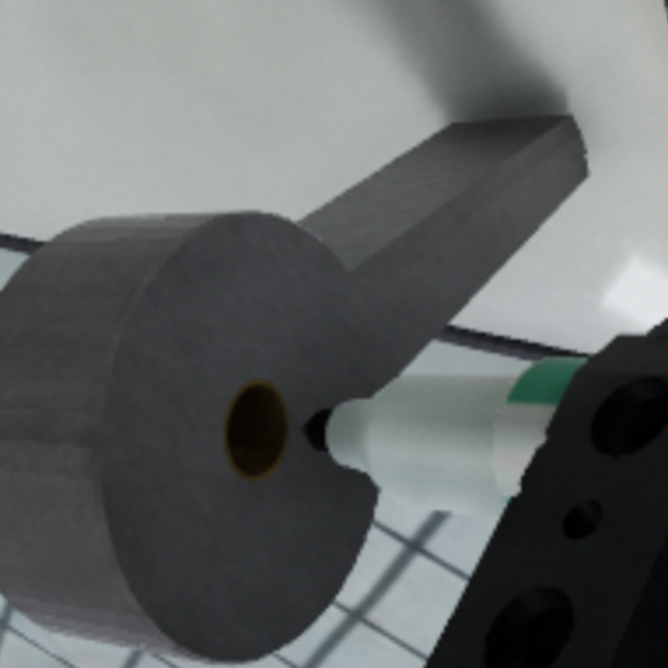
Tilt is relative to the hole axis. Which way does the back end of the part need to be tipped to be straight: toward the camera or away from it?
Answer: The back end needs to be tipped away from the camera.
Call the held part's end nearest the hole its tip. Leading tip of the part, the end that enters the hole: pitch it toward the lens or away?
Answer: Toward the lens
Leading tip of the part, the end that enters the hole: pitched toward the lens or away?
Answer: Away
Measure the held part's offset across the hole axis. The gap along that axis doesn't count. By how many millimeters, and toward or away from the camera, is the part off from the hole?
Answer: 6 mm away from the camera.
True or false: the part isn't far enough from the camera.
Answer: False
